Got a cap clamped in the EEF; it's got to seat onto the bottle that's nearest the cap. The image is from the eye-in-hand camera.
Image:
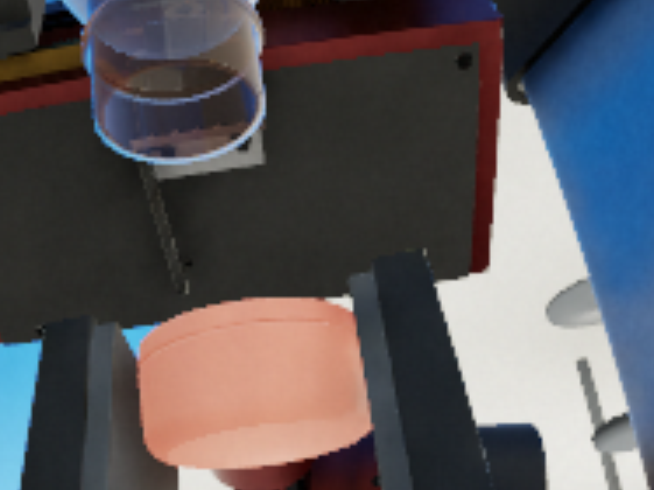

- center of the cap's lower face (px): [249, 337]
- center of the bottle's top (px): [180, 114]
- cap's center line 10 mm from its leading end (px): [258, 410]
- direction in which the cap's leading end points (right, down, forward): [-0.11, -0.91, 0.40]

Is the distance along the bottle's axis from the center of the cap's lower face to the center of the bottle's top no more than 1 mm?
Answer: no
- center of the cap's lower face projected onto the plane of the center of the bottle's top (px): [218, 126]

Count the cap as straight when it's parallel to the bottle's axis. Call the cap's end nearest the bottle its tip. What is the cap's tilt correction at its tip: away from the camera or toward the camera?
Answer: The tip needs 4° away from the camera.

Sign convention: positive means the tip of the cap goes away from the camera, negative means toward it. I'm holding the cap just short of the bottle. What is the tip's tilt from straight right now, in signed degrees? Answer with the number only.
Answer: -4

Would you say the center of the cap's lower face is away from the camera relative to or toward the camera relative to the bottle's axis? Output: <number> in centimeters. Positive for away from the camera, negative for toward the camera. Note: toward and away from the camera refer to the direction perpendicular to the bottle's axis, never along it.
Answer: +0.43

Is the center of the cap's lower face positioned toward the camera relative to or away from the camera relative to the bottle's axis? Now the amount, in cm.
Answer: away, 0.43 cm
